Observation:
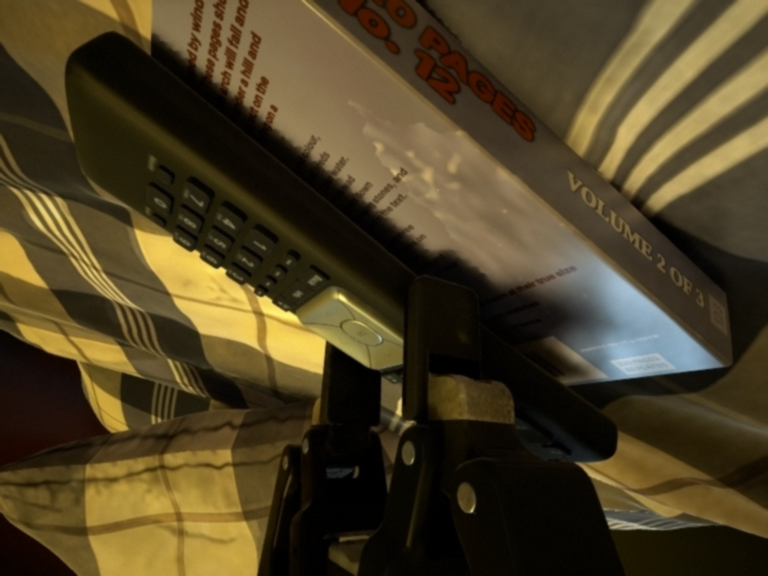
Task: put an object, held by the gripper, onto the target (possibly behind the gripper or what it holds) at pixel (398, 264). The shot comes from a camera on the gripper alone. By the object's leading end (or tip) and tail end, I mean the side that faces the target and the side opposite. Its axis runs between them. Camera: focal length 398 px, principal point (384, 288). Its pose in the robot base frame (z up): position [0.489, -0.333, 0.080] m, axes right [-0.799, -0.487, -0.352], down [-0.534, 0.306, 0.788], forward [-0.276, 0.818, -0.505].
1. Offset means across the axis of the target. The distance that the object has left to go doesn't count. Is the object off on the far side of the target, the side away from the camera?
Yes
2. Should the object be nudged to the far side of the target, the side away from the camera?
No
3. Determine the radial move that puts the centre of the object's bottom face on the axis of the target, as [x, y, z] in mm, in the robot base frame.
[1.0, -7.3, 0.0]
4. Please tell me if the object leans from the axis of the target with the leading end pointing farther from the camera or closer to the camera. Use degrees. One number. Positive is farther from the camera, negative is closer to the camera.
1
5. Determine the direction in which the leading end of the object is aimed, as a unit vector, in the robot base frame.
[-0.03, 0.00, -1.00]
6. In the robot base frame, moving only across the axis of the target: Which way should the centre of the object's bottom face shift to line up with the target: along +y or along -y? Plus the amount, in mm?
-y, 7.3 mm
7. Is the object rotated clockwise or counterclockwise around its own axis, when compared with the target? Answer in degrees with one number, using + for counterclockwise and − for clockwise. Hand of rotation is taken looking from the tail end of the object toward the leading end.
-2
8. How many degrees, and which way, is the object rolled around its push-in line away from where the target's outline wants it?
2° clockwise.
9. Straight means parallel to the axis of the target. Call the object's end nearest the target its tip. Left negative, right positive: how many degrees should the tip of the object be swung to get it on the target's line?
-2°
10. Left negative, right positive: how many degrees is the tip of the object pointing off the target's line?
2°
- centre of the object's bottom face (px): (384, 284)
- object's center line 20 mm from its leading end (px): (360, 333)
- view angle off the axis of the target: 56 deg
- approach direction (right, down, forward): [0.35, -0.79, 0.50]
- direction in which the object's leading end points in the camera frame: [0.38, -0.77, 0.52]
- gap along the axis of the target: 4.8 mm
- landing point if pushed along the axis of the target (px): (389, 273)
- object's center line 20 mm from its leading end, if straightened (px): (362, 334)
